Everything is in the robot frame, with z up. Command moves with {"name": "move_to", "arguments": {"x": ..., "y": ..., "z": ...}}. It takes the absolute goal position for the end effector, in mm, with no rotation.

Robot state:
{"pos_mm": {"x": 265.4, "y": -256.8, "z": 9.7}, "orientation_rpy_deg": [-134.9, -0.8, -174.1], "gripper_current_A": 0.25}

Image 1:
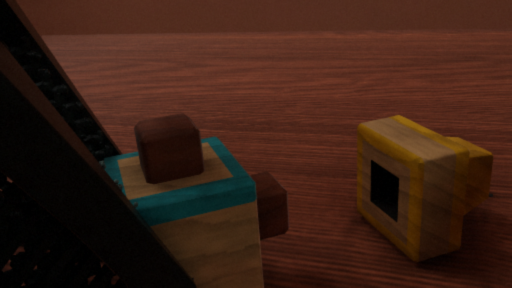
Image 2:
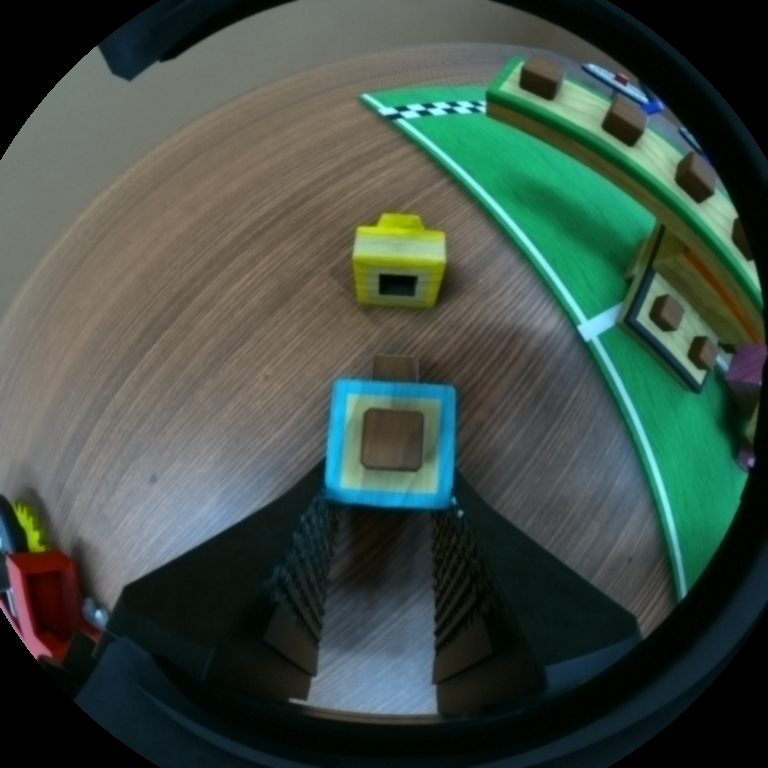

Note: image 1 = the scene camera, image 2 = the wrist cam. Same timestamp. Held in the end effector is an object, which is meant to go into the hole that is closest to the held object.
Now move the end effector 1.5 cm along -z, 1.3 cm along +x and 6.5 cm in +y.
{"name": "move_to", "arguments": {"x": 278.4, "y": -191.8, "z": -5.3}}
